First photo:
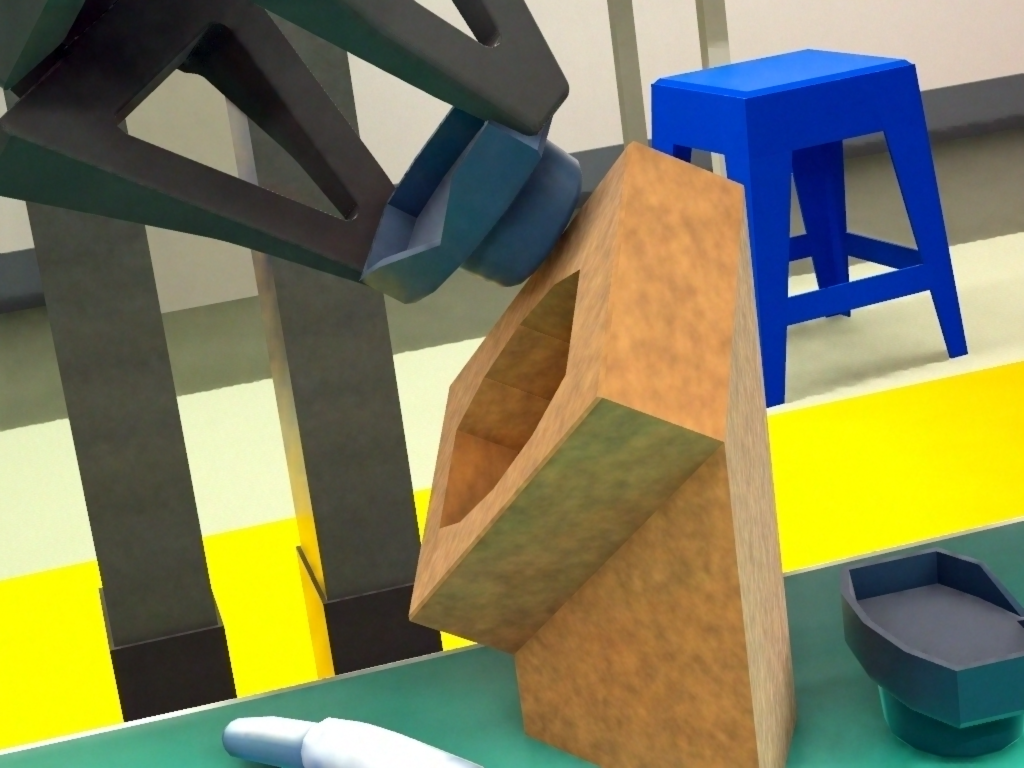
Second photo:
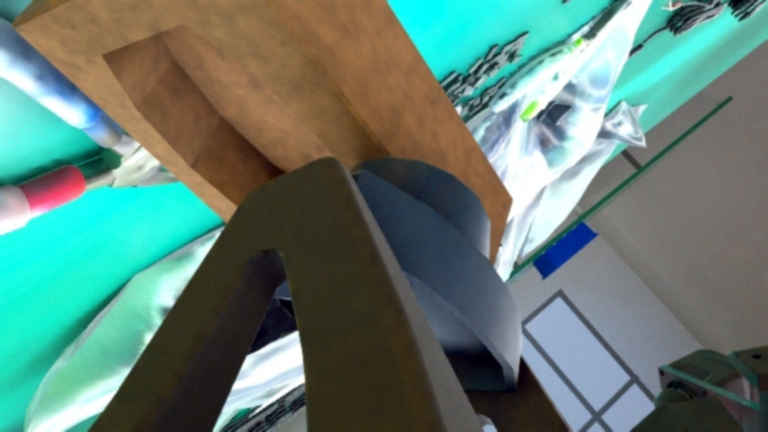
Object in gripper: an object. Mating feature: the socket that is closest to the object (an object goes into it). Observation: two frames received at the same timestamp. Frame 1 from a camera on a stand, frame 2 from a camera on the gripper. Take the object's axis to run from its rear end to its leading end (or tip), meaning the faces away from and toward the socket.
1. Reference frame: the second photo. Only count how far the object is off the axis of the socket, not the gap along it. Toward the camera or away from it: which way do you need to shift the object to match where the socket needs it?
Away

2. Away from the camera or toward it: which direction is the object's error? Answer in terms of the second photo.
Toward the camera.

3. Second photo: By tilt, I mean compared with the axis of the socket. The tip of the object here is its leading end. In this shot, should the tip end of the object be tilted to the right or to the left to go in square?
It should be tilted to the right.

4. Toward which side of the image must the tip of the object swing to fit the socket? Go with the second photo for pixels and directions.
Right

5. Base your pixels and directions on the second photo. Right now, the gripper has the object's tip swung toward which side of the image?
Left

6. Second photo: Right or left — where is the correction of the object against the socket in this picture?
Left
